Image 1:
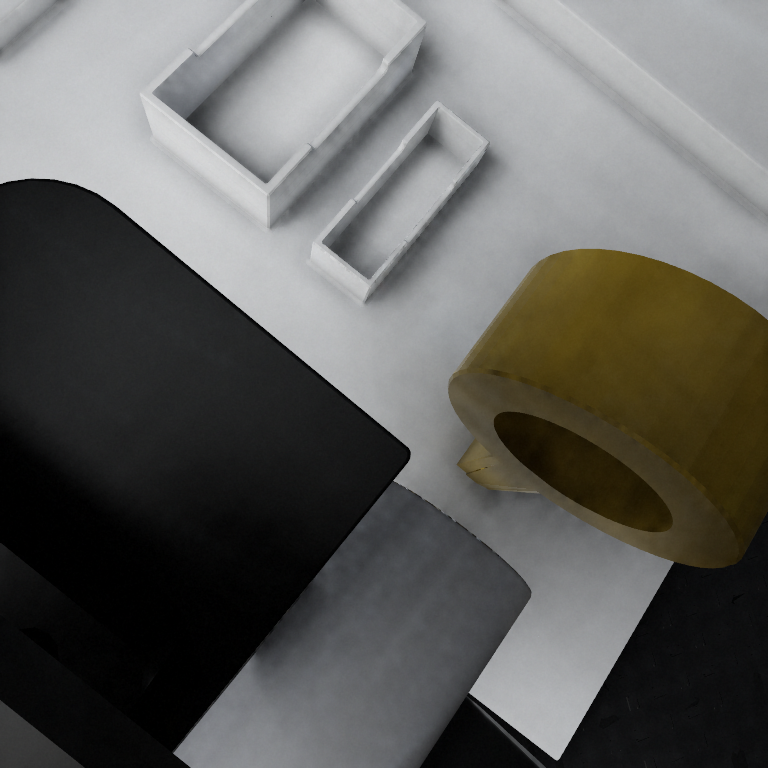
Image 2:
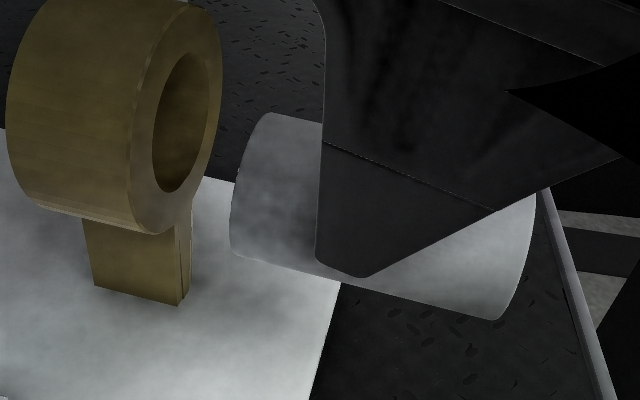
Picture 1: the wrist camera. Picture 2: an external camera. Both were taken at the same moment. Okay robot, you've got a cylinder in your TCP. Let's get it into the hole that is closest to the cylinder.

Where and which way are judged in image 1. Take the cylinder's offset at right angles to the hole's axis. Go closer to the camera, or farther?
Closer.
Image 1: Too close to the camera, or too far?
Too far.
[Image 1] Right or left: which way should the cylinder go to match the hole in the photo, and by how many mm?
Right, 11.8 mm
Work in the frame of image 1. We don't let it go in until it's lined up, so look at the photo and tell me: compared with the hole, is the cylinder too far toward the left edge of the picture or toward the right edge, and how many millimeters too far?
Toward the left edge, 11.8 mm
